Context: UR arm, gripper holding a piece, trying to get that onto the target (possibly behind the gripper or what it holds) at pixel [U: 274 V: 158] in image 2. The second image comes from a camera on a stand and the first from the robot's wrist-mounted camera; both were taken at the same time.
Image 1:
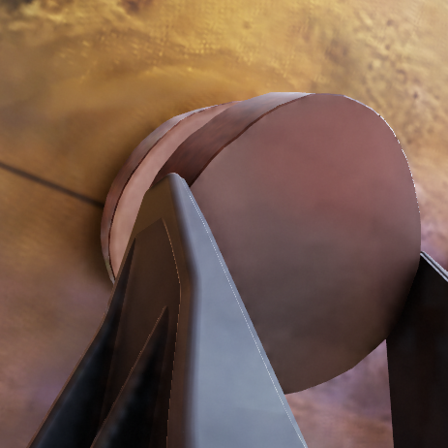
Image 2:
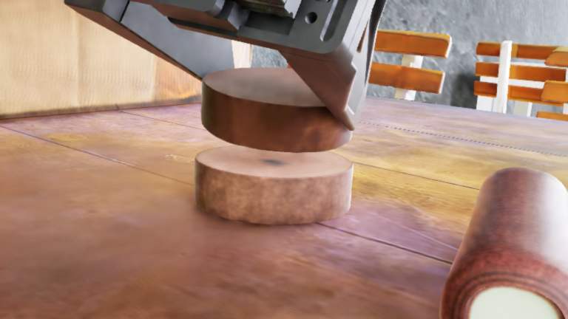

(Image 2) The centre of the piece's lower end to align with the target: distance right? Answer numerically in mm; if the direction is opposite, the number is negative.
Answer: -0.5

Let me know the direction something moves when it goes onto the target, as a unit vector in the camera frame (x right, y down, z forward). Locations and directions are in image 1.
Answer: [-0.39, -0.09, 0.92]

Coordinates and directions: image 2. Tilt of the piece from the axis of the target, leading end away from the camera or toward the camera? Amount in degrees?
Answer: Away, 8 deg

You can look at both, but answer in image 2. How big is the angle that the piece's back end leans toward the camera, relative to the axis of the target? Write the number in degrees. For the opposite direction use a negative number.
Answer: 8

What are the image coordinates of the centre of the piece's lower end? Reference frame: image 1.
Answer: (265, 232)

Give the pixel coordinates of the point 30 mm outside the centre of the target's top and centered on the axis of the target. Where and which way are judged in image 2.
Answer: (278, 90)

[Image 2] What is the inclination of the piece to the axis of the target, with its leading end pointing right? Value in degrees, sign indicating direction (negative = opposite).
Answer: -2

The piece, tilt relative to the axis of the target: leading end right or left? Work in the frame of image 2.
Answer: Left

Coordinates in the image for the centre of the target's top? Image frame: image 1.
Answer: (242, 228)

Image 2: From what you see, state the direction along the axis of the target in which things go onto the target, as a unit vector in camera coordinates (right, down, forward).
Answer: [-0.06, 0.97, 0.22]

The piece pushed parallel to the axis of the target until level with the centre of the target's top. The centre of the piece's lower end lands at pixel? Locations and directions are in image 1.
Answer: (243, 225)

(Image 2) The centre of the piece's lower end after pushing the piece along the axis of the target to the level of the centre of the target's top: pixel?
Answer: (276, 158)

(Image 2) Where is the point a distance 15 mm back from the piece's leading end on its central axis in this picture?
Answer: (281, 92)

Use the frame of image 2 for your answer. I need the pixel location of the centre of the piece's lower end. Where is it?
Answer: (278, 125)

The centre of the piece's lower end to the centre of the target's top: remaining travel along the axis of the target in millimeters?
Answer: 14.6 mm

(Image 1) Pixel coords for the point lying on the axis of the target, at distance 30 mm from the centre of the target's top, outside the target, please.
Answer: (291, 245)

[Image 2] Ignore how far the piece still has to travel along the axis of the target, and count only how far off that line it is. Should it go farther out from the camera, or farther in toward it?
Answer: Farther in toward the camera, 0.7 mm.

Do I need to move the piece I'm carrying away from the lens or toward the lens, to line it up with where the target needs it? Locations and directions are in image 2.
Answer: I need to move it toward the lens.

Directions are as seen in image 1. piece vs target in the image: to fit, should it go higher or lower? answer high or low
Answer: low

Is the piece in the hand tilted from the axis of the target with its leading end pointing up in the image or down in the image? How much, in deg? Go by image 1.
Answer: Up, 6 deg

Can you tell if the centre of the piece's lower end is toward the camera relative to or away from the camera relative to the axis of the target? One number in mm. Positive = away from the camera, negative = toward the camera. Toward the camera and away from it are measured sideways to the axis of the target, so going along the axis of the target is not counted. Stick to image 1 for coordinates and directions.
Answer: 0.0
